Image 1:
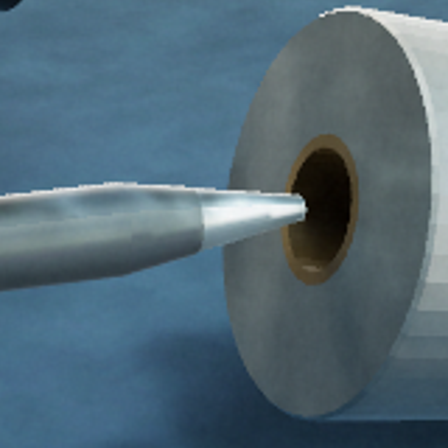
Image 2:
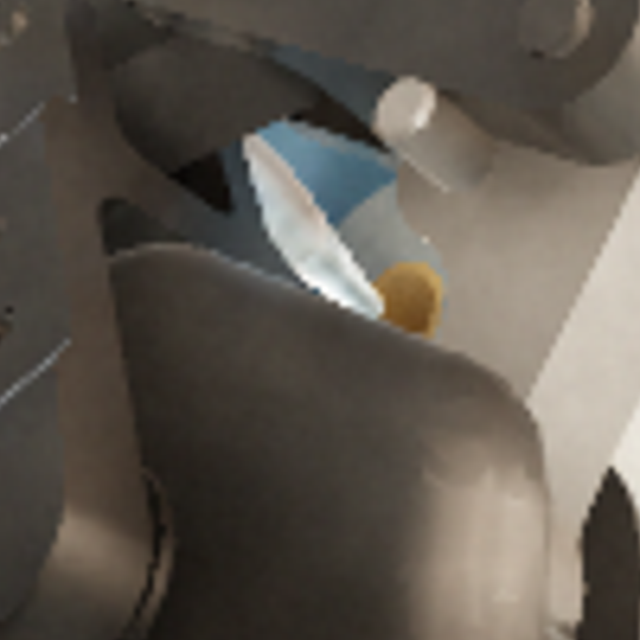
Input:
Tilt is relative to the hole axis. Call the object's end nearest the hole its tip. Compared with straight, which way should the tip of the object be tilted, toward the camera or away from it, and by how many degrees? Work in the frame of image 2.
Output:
Away from the camera, 10.8°
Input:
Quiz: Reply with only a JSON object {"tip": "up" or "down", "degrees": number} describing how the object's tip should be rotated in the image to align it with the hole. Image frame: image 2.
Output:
{"tip": "up", "degrees": 5.9}
